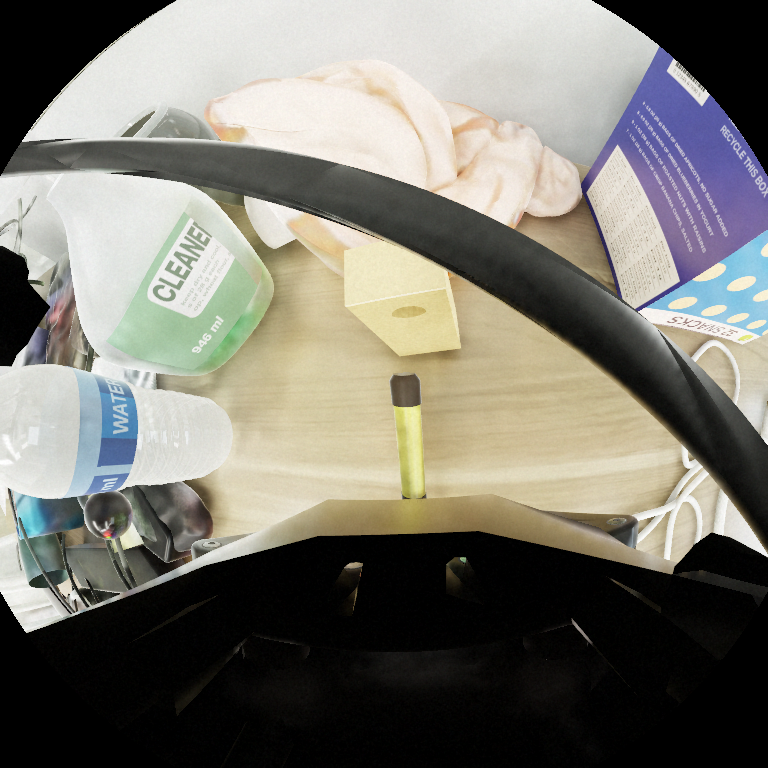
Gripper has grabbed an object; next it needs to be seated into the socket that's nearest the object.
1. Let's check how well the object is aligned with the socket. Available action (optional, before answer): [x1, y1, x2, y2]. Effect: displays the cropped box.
[300, 260, 550, 510]
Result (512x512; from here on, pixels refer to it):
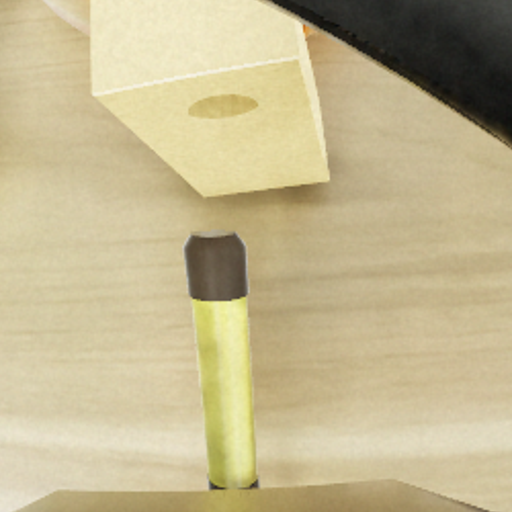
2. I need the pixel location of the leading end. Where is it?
(212, 233)
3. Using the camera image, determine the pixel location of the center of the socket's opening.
(221, 107)
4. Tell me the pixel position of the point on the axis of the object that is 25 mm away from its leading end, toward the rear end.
(216, 344)
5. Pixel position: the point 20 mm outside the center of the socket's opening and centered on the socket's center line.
(229, 194)
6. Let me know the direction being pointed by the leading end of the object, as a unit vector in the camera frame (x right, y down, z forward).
[-0.05, -0.98, -0.21]
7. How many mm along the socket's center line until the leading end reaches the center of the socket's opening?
27.6 mm
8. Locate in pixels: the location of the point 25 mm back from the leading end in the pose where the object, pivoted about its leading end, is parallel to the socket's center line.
(220, 351)
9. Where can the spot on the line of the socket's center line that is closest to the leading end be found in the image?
(232, 229)
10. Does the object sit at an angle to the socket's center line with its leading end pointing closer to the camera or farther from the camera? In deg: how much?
22° closer
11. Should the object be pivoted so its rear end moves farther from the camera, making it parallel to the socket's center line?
No
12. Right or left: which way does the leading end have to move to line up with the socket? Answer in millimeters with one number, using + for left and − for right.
-4.2
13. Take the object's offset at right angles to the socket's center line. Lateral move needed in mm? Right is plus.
4.2 mm
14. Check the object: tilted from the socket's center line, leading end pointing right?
Yes
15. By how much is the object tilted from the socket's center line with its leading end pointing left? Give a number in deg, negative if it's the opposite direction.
-2
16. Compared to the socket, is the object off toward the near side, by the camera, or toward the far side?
Toward the far side, 2.7 mm.
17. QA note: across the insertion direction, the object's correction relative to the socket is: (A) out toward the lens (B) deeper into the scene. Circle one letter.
A
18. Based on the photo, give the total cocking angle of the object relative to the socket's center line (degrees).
22
